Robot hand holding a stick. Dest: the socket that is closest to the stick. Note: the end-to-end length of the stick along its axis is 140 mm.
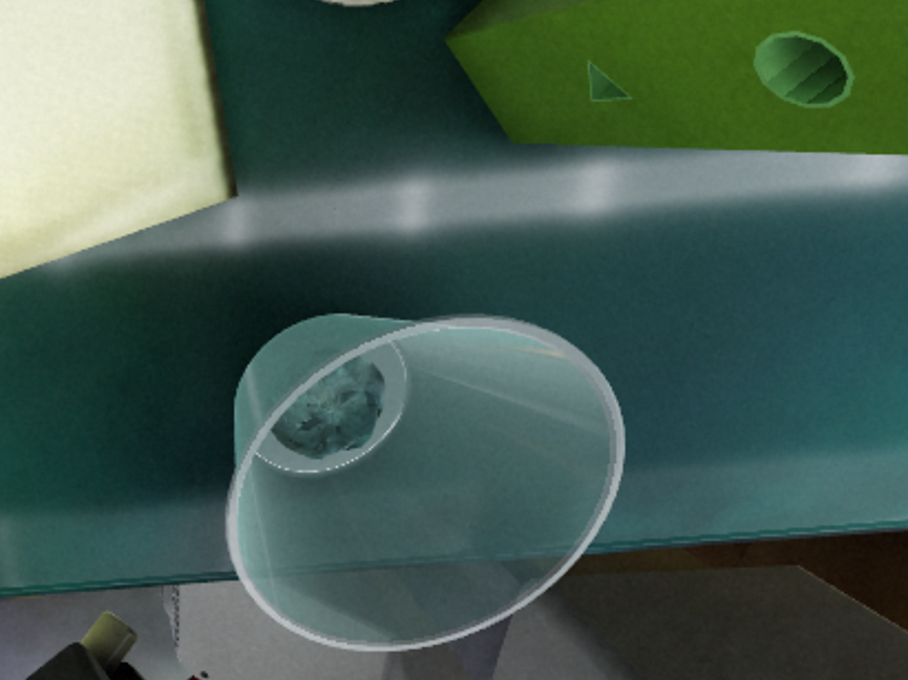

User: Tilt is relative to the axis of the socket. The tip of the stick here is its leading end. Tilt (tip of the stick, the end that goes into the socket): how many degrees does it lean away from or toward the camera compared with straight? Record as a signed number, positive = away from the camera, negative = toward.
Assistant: 27°
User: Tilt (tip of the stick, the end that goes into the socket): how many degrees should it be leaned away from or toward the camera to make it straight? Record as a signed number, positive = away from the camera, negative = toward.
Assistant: -27°
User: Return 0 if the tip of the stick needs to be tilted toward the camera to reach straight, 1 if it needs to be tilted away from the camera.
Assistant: 0
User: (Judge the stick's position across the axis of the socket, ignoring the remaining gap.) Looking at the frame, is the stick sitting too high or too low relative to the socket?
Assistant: Too low
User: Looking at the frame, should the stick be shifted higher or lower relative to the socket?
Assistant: Higher
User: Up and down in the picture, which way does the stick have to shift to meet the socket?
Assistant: Up
